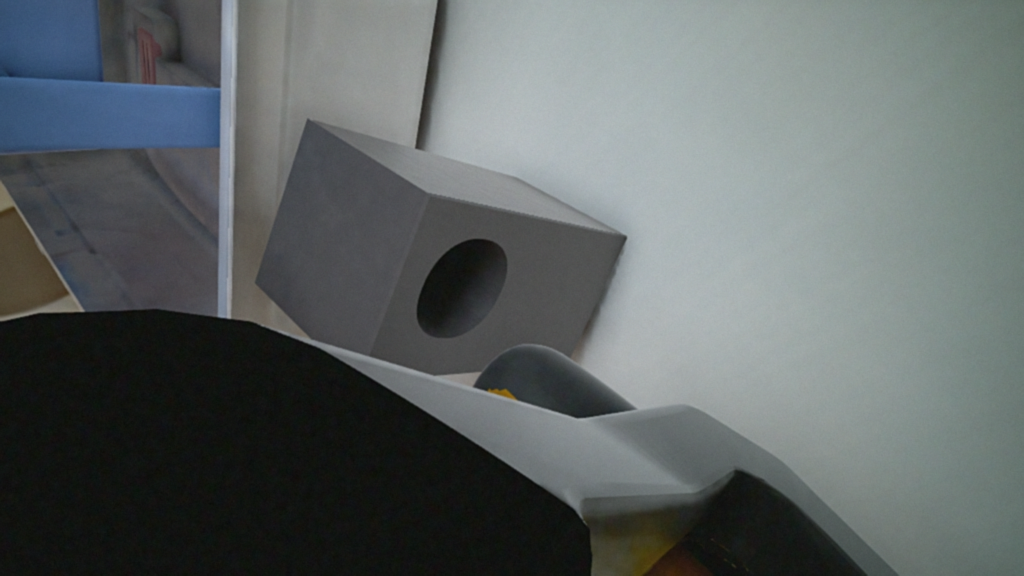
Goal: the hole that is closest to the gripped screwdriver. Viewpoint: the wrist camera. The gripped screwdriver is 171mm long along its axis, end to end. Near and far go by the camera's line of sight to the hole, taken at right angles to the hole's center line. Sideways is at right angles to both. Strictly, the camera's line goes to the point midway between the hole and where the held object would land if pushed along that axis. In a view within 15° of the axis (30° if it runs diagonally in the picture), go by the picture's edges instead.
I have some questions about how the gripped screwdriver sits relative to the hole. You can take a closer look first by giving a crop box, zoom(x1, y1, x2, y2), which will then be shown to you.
zoom(170, 80, 650, 560)
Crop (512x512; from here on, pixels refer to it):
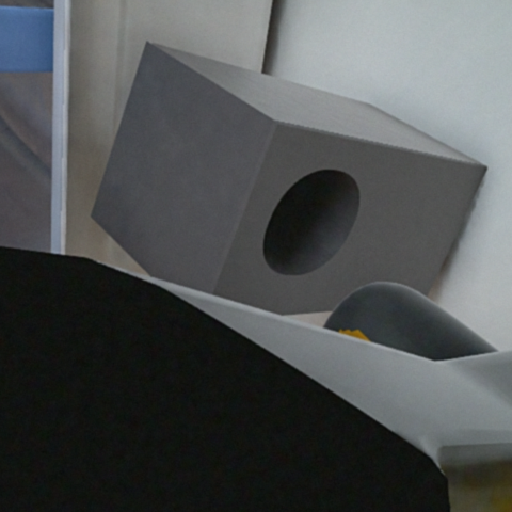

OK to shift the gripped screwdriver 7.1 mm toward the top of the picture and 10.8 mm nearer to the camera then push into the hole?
No. That move goes the wrong way. Swing the gripped screwdriver's back end 4 degrees toward the top of the picture and 7 degrees nearer to the camera, pivoting on its leading end. Move the gripped screwdriver 7.1 mm toward the top of the picture and 10.8 mm further from the camera. Then slide it straight in.
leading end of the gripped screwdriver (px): (346, 313)
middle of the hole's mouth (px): (313, 223)
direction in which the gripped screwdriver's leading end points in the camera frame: [-0.68, -0.56, 0.47]
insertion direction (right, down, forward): [-0.68, -0.46, 0.57]
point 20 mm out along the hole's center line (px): (406, 291)
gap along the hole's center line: 21.0 mm
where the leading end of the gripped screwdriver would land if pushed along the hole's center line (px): (247, 233)
